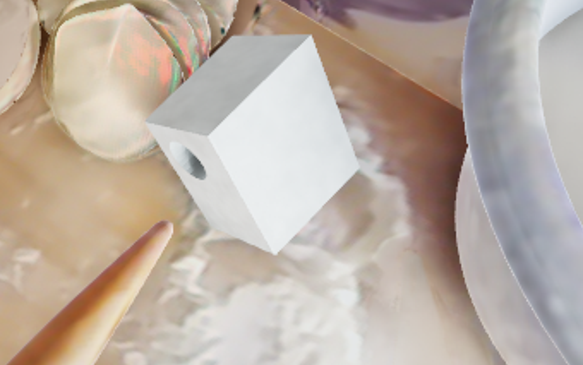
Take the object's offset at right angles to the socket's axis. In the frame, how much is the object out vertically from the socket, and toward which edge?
10.6 mm, toward the bottom edge
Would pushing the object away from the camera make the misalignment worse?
Yes
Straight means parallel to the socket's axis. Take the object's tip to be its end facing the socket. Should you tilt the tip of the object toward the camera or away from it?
toward
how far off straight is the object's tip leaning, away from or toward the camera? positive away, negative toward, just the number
+10°
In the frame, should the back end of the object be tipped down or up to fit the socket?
up
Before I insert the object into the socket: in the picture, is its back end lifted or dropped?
Dropped
